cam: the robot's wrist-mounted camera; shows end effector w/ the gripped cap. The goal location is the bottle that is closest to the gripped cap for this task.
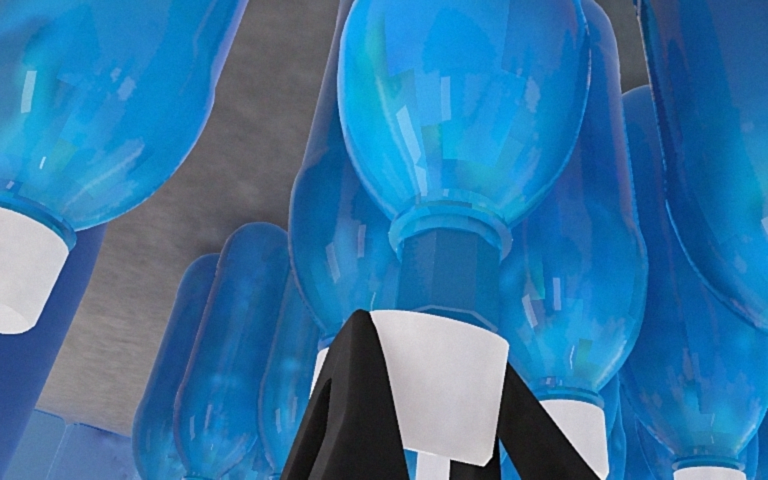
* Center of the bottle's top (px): (443, 330)
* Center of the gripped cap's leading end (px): (435, 332)
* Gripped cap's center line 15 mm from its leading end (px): (421, 403)
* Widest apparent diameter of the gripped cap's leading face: 148 px
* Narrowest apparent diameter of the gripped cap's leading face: 29 px
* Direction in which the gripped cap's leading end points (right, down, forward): [0.22, -0.92, 0.32]
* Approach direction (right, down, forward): [0.12, -0.83, 0.54]
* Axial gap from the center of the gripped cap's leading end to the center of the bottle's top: 7 mm
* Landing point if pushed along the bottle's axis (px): (437, 303)
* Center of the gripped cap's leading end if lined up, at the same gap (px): (441, 357)
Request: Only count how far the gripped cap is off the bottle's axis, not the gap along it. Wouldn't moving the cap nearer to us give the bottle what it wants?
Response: No
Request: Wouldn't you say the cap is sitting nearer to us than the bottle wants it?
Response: Yes
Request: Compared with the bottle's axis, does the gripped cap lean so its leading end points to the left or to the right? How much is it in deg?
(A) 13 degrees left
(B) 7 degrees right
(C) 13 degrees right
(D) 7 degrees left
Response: B
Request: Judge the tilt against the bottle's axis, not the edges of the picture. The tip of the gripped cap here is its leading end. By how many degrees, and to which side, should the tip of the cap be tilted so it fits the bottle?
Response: 7° to the left
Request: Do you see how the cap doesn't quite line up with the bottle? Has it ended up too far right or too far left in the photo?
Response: It's ended up too far left.
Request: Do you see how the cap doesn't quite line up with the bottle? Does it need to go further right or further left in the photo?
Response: It needs to go further right.
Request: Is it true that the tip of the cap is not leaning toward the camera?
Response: No
